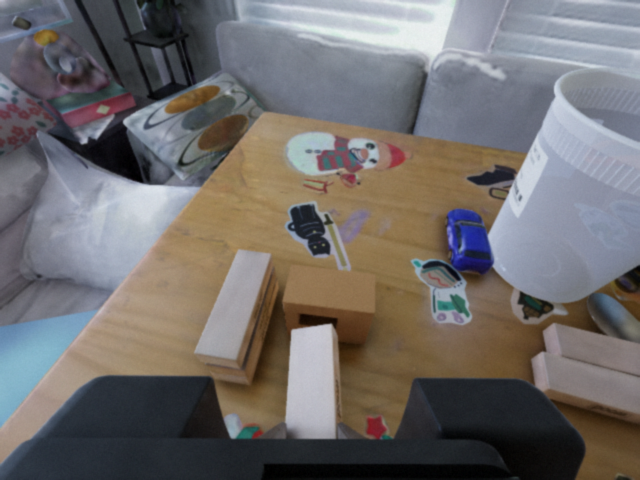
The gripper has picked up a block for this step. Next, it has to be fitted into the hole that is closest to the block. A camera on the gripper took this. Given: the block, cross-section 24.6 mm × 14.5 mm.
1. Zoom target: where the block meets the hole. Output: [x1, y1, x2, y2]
[190, 250, 400, 460]
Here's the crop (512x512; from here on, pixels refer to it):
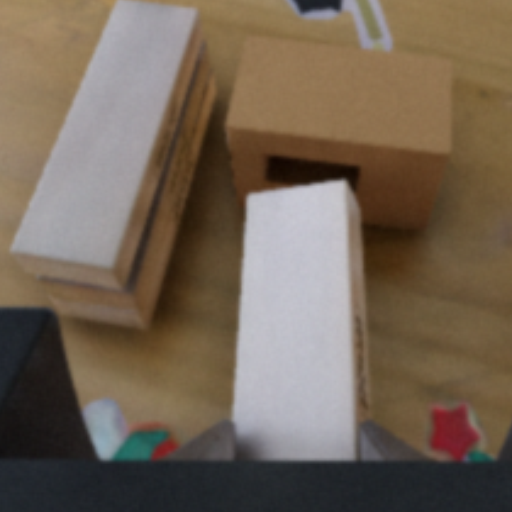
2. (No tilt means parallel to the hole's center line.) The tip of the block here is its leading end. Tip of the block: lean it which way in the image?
Right
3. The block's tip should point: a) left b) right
b
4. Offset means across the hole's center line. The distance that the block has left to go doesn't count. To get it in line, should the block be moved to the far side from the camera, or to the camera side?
To the far side from the camera, 14.1 mm.
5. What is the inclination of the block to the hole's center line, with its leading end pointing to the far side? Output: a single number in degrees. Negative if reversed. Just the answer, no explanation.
6
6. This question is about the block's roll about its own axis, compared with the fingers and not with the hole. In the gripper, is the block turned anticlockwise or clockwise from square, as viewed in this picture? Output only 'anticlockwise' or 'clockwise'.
anticlockwise
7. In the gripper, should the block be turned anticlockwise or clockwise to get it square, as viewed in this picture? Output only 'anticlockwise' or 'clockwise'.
clockwise
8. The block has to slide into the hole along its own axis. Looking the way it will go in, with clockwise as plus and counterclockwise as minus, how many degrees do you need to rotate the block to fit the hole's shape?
+17°
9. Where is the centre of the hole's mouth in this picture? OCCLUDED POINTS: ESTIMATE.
[310, 173]
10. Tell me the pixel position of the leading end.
[304, 200]
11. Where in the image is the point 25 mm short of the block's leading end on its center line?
[304, 304]
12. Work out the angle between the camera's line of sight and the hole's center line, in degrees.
64
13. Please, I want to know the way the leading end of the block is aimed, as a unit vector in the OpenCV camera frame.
[-0.01, -0.69, 0.72]
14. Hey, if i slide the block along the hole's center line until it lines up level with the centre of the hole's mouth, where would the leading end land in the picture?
[312, 148]
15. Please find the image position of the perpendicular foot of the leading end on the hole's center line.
[303, 223]
